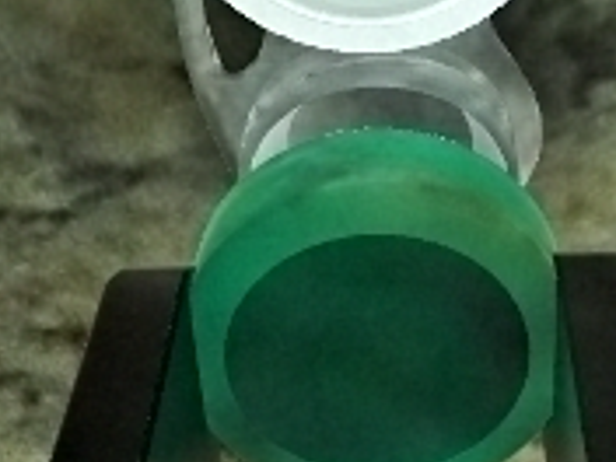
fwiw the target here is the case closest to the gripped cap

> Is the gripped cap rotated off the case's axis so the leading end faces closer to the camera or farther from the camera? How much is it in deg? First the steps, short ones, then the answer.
If it were straight, the gripped cap would be seen about 47° from end-on
It's seen about 39° from end-on
Its rear end leans 47 - 39 = 8° closer to the camera, so its leading end points farther from the camera
So: farther, 8°
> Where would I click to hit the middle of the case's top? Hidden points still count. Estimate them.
(378, 191)
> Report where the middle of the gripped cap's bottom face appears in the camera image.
(378, 283)
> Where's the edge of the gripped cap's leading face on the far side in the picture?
(375, 421)
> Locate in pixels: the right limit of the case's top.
(521, 194)
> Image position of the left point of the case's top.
(235, 189)
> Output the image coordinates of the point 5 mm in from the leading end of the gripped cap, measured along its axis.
(377, 324)
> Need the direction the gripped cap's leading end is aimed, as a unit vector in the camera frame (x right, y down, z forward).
[-0.03, -0.38, 0.92]
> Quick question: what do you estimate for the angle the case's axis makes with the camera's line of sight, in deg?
42°
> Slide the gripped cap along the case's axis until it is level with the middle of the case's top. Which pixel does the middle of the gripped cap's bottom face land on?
(380, 190)
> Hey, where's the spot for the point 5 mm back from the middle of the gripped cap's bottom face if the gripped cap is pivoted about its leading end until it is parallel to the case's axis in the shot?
(377, 330)
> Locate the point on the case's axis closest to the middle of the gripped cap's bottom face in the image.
(376, 285)
